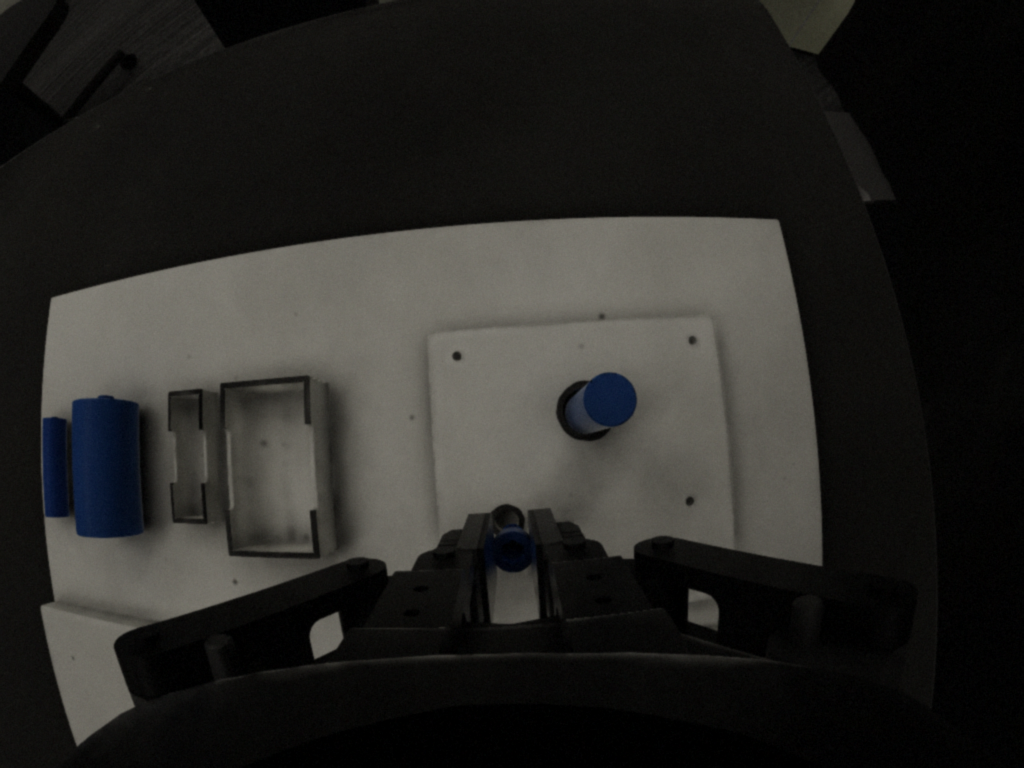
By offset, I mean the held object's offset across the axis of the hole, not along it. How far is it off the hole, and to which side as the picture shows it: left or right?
2 mm to the right
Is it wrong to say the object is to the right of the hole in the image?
No
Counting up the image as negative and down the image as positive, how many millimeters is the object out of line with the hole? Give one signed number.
+3 mm
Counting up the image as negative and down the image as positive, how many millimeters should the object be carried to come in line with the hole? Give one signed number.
-3 mm
